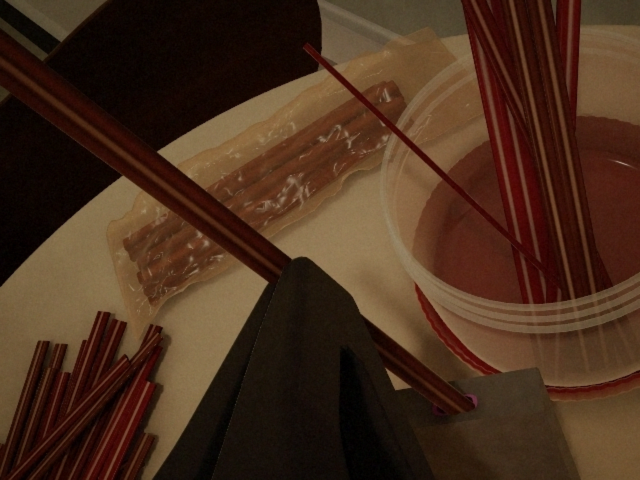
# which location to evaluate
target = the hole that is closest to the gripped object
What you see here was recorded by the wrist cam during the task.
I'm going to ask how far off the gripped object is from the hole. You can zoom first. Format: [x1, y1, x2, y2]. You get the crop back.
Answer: [370, 250, 550, 430]
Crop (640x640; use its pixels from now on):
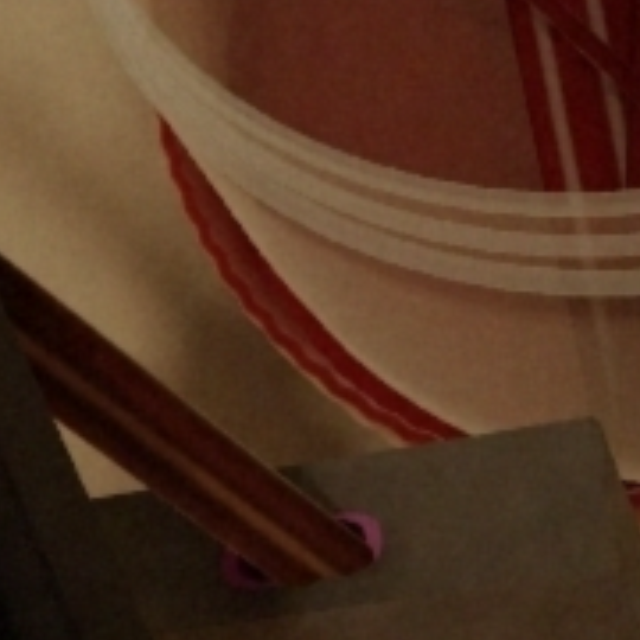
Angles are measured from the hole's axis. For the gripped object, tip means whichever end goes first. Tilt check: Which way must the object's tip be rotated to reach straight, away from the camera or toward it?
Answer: The tip must be rotated 6° toward the camera.
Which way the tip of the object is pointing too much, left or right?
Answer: It points too much to the right.
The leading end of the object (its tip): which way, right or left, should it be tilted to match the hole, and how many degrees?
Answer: Left, 14°
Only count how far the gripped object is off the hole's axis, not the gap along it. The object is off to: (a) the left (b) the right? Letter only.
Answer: b
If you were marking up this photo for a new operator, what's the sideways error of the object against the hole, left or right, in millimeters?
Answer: Right, 0.9 mm
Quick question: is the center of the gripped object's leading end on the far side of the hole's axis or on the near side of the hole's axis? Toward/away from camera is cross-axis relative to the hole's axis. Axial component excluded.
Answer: Near side
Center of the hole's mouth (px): (300, 550)
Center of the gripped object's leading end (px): (325, 566)
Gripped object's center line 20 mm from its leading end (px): (153, 435)
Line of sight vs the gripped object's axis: 33°
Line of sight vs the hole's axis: 37°
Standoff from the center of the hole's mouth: 0.12 cm
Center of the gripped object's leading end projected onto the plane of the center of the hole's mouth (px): (331, 577)
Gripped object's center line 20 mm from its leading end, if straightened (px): (217, 357)
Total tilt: 15°
